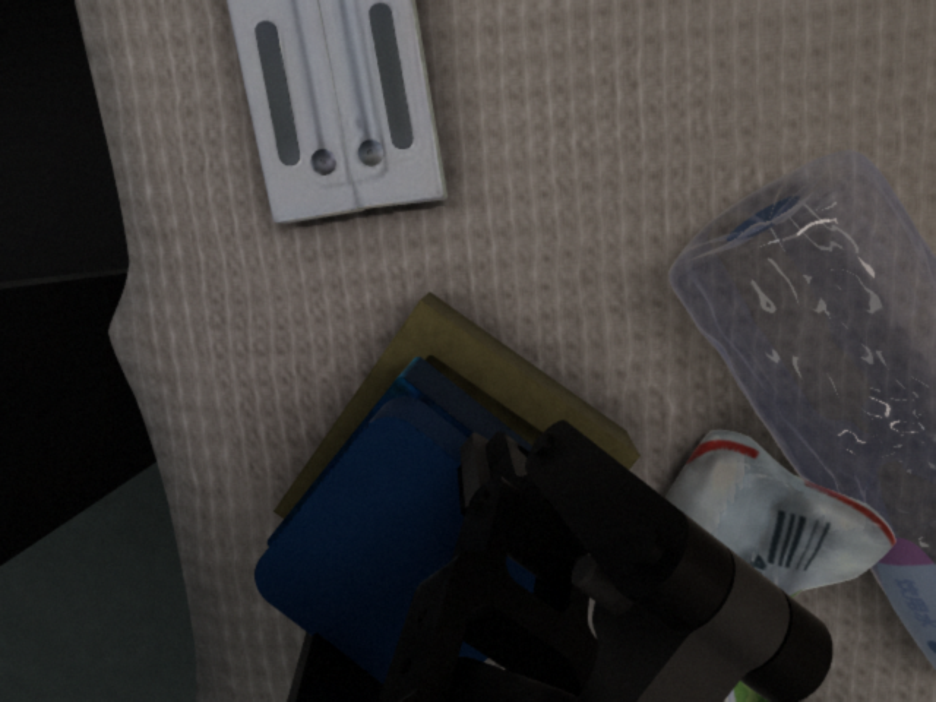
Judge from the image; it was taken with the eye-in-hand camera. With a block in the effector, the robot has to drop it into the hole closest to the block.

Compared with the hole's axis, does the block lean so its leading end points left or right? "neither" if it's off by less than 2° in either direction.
neither
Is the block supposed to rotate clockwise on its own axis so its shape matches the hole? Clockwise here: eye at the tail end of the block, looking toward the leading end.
No
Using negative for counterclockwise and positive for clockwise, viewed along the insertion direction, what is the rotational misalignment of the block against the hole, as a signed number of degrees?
+3°
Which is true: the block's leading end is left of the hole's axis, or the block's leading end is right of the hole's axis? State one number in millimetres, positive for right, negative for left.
-6
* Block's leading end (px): (434, 488)
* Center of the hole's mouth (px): (453, 483)
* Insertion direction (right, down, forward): [0.06, -0.18, 0.98]
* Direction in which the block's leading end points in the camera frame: [0.07, -0.15, 0.99]
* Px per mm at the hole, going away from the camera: 2.7
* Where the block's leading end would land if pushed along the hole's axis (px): (436, 479)
